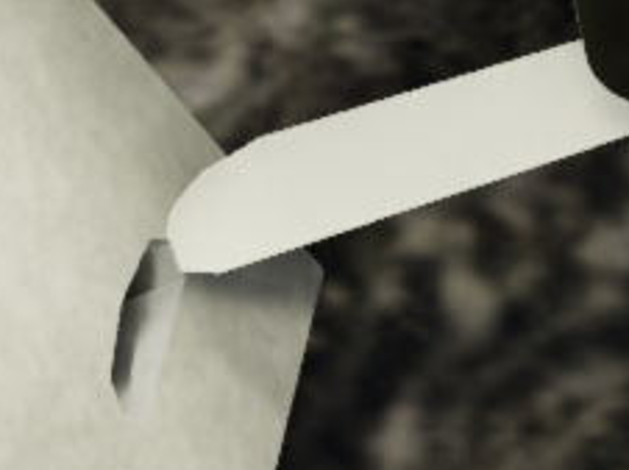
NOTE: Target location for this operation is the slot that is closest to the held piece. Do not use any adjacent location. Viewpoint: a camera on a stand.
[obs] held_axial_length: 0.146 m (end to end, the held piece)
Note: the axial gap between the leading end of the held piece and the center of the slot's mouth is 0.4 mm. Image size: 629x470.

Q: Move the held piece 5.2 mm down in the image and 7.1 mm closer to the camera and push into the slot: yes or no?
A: No. Swing the held piece's rear end 3 degrees up in the image and 2 degrees closer to the camera, pivoting on its leading end. Then make that move, and guide it straight in.

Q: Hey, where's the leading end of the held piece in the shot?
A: (174,225)

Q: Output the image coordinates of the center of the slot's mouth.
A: (144,322)

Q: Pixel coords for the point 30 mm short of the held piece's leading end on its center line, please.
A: (570,91)

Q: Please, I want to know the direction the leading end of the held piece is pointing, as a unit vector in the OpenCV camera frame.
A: [-0.86, 0.28, 0.43]

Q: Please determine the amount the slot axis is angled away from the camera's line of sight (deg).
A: 58 degrees

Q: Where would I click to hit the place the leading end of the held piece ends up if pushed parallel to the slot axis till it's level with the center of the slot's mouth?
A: (169,227)
